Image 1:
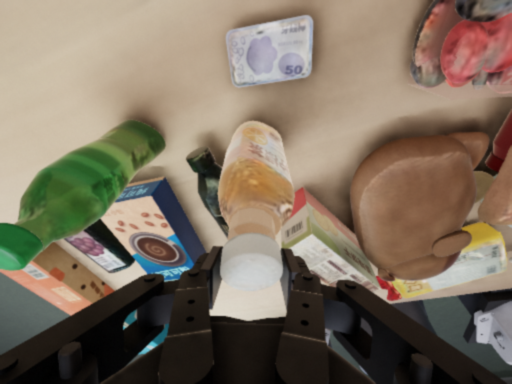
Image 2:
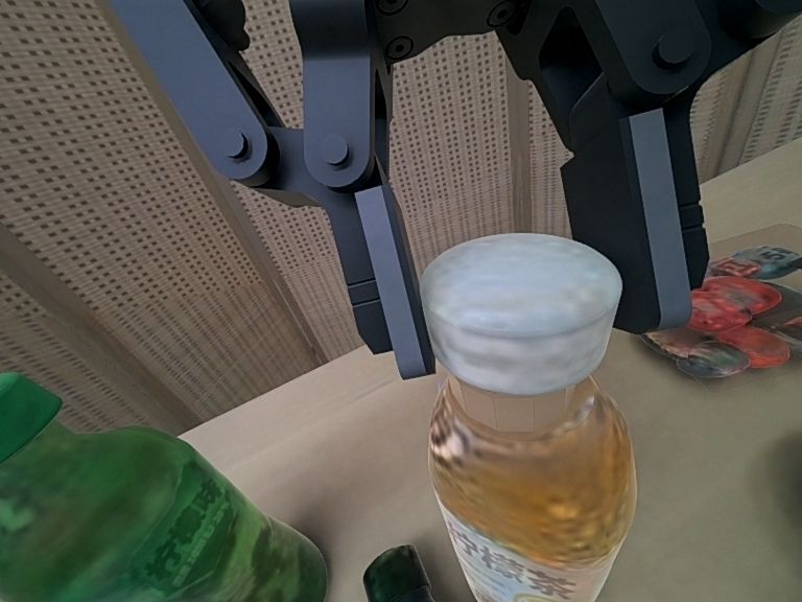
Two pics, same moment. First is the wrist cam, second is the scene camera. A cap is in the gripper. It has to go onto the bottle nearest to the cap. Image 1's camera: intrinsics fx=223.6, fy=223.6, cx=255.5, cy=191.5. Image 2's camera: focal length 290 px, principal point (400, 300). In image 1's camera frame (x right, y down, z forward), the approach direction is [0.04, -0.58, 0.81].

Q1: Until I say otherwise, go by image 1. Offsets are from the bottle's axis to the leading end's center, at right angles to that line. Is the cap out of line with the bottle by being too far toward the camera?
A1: No

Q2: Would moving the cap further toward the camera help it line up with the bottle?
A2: Yes

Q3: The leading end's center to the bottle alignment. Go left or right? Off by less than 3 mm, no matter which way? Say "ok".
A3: ok

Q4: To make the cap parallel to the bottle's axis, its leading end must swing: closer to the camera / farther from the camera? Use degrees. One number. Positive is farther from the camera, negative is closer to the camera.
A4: 0

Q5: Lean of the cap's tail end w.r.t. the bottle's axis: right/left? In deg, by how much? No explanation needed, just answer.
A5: right, 5°

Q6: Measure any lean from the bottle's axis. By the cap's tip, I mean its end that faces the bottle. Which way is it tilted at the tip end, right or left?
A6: left
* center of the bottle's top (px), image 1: (251, 238)
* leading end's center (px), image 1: (251, 252)
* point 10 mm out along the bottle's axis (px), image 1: (250, 250)
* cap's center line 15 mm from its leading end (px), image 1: (251, 271)
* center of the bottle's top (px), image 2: (504, 346)
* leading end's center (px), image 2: (508, 329)
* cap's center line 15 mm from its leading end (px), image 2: (509, 276)
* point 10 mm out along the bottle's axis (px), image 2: (501, 317)
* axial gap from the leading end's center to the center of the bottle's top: 0.87 cm
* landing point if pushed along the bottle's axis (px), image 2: (510, 355)
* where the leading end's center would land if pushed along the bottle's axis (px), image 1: (251, 242)
